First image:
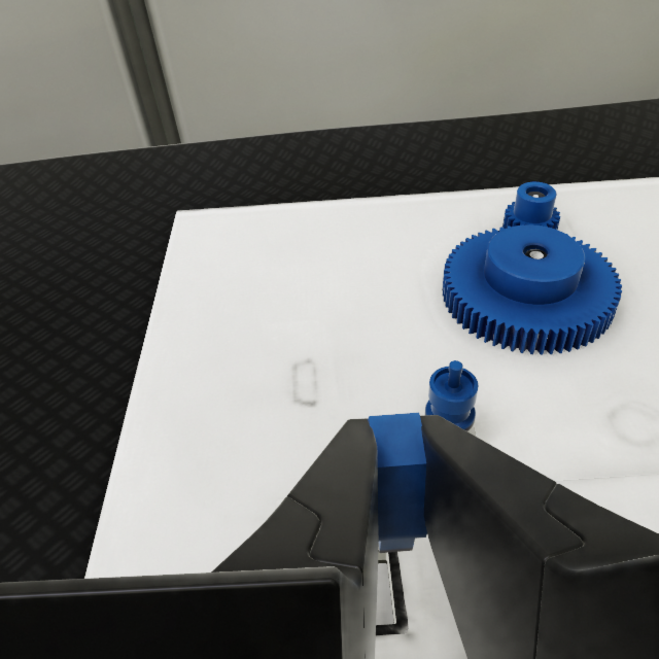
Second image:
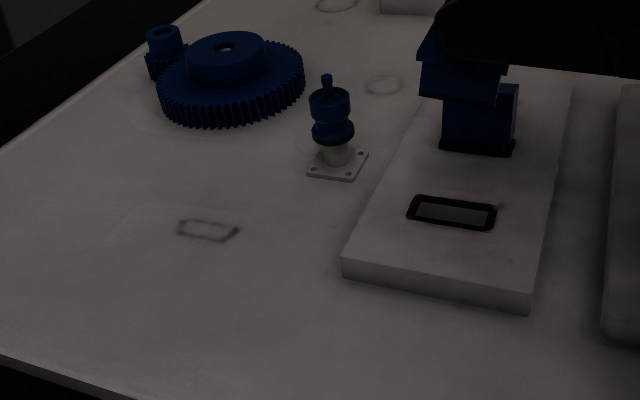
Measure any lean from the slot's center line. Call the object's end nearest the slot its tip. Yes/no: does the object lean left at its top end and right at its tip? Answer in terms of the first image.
no
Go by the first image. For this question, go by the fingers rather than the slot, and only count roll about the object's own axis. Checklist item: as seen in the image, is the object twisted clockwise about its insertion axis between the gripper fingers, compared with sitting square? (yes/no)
No
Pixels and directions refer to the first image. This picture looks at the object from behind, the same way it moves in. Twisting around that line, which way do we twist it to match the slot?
Clockwise.
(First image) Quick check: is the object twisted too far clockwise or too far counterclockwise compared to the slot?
counterclockwise
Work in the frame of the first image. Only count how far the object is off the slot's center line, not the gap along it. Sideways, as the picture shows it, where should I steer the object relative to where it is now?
Further left
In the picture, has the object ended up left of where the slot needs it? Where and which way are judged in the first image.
No
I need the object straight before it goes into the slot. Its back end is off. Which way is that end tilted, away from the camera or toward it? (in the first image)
Toward the camera.
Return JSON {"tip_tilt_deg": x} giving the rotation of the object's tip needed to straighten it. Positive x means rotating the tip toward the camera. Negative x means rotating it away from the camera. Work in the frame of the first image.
{"tip_tilt_deg": 7}
